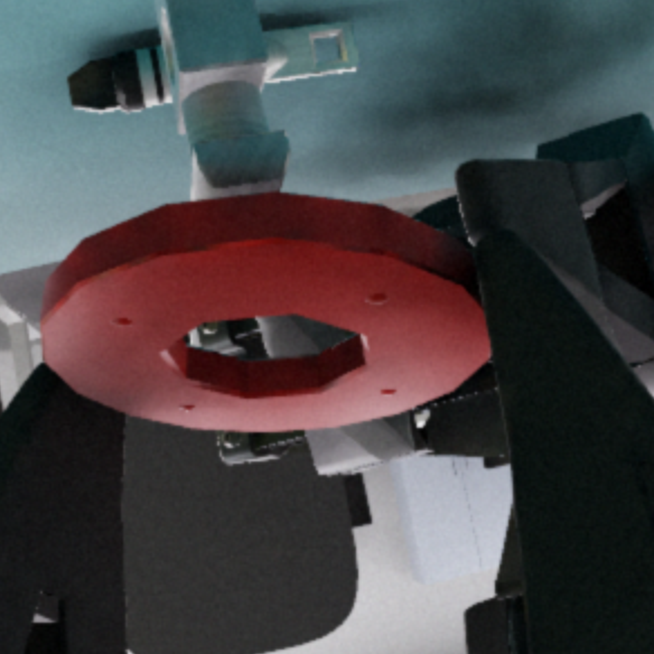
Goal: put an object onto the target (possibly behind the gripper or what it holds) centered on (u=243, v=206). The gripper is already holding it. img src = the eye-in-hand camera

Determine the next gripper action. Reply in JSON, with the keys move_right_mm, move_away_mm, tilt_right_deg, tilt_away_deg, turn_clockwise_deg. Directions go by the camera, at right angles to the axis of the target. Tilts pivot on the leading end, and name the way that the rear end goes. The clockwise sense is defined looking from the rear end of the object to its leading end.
{"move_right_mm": -0.1, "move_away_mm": 0.3, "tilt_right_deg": 10, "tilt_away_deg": 15, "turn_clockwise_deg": 0}
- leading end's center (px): (267, 316)
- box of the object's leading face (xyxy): [45, 186, 488, 395]
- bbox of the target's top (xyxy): [202, 176, 289, 233]
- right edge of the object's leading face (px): (490, 305)
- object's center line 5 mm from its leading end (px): (268, 363)
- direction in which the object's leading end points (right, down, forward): [-0.02, -0.92, 0.39]
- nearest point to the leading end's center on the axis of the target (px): (266, 317)
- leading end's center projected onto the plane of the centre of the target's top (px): (244, 205)
